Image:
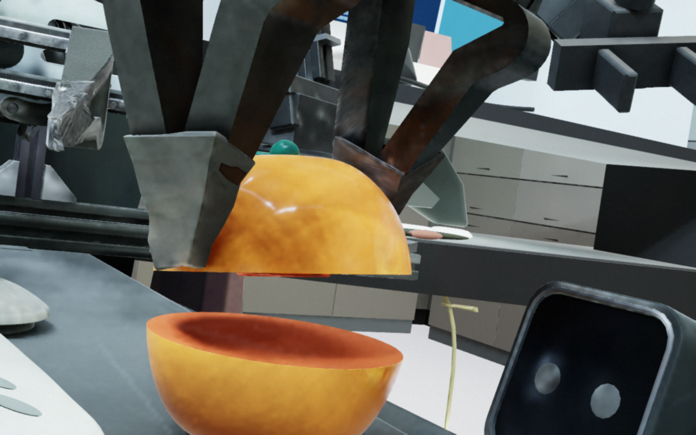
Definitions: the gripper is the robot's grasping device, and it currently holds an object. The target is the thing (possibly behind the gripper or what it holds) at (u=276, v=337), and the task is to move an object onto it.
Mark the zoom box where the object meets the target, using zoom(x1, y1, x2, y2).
zoom(50, 5, 480, 435)
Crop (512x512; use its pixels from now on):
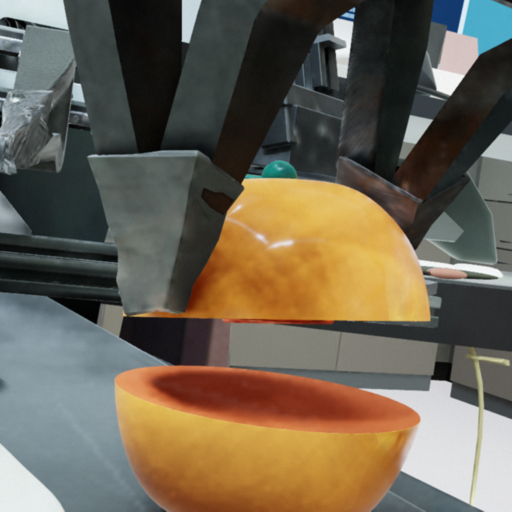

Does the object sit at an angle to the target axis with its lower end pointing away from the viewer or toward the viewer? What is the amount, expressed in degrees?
6° toward

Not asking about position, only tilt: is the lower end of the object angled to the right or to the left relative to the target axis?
Right

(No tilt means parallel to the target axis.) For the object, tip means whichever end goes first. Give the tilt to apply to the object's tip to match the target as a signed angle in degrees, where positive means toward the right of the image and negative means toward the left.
-7°

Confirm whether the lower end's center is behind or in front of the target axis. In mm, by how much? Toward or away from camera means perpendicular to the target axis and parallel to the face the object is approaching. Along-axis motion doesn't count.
0.2 mm behind

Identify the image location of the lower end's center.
(278, 323)

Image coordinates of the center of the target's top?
(269, 395)

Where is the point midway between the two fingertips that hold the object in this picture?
(248, 307)

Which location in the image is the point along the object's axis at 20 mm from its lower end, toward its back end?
(280, 221)

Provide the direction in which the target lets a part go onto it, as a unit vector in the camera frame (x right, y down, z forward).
[-0.14, 0.99, 0.04]

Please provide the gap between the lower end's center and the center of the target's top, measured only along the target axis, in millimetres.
14.4

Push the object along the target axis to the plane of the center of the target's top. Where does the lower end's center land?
(267, 395)

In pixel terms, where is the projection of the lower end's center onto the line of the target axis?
(279, 323)
